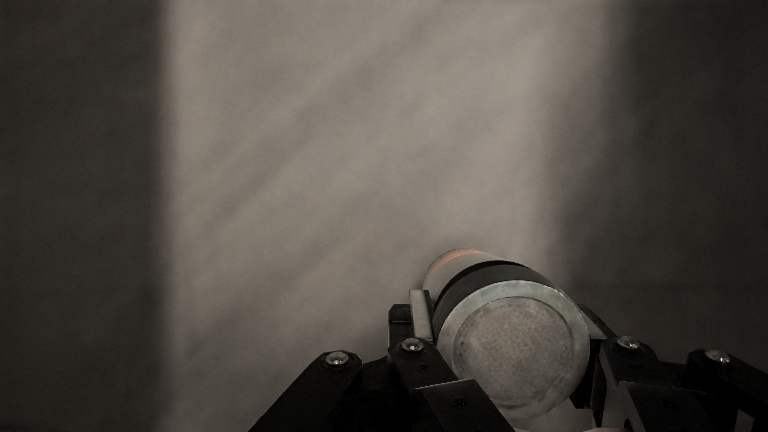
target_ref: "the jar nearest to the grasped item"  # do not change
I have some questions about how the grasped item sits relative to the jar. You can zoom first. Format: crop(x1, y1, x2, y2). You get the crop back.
crop(410, 200, 640, 430)
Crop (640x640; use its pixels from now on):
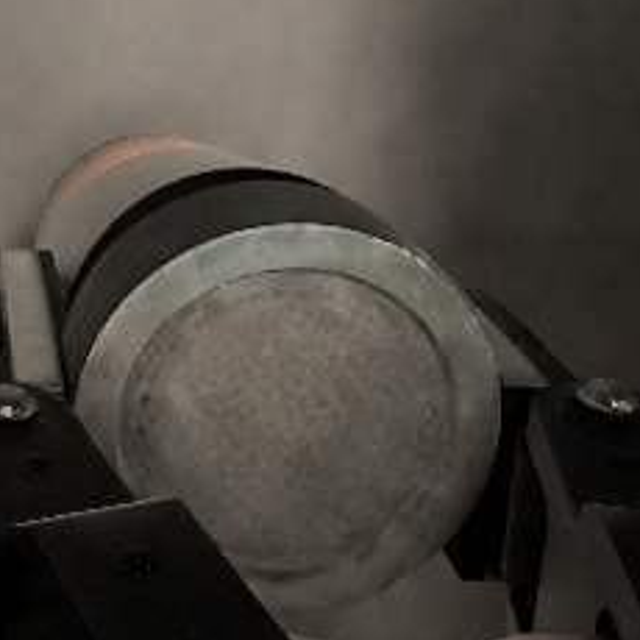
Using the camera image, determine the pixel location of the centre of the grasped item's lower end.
(254, 367)
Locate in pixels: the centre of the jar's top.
(246, 355)
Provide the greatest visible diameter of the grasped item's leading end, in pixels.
396 px
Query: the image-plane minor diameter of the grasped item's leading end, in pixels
356 px
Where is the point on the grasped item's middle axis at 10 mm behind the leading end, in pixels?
(279, 415)
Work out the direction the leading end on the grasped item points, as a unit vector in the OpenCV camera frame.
[-0.01, -0.22, 0.97]
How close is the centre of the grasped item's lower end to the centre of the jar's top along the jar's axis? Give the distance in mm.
7 mm
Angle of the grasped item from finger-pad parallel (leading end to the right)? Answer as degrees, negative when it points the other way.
0
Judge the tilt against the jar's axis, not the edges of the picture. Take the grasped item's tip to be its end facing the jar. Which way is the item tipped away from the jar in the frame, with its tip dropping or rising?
rising
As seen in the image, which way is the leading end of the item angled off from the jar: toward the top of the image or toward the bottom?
top
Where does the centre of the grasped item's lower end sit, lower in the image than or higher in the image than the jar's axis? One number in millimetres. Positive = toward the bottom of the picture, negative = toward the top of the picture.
0
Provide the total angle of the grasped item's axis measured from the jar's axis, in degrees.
15°
